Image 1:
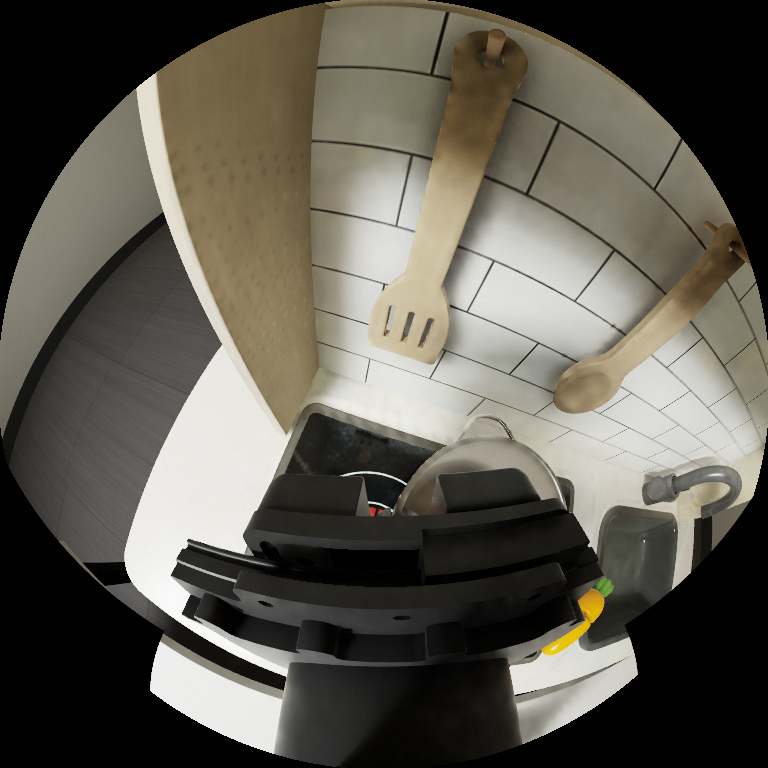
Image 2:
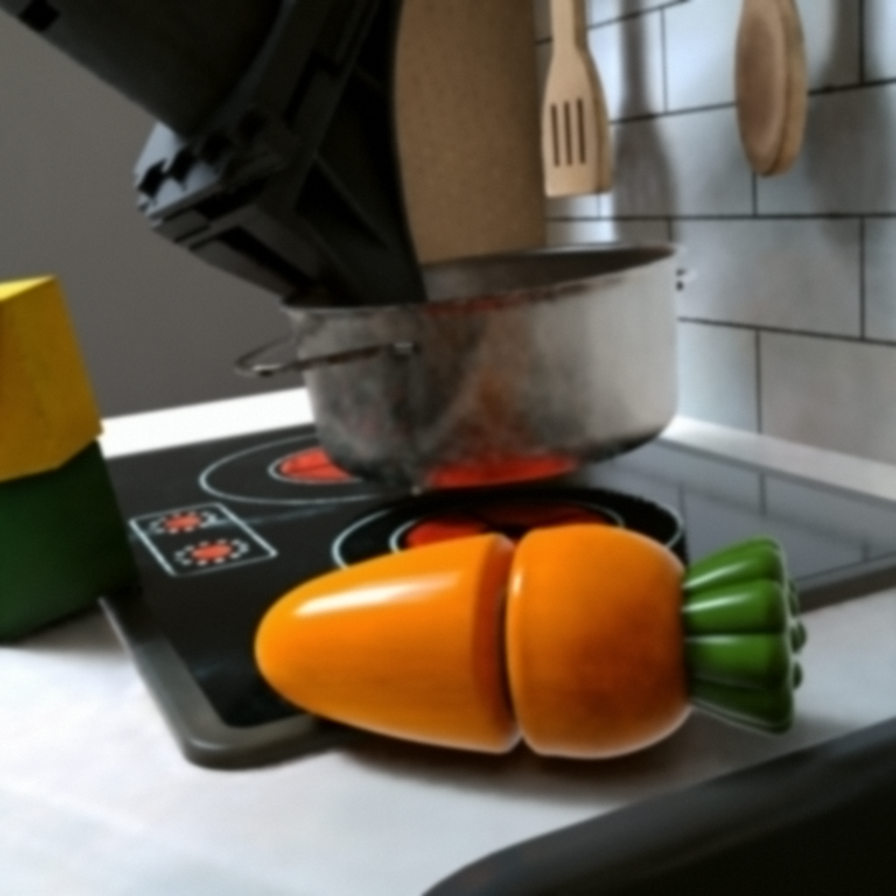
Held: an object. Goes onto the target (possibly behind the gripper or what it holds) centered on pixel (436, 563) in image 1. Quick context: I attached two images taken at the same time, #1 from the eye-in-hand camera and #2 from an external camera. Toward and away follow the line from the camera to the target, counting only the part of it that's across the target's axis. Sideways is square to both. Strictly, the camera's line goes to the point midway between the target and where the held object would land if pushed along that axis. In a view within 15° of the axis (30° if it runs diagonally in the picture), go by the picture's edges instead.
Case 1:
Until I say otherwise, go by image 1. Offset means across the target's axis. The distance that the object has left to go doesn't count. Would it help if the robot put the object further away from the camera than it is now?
No
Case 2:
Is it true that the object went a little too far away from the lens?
Yes
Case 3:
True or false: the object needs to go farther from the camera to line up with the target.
False
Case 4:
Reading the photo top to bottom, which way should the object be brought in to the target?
Toward the bottom
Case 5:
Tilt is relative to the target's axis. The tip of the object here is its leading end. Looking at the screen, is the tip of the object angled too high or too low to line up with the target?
Too high
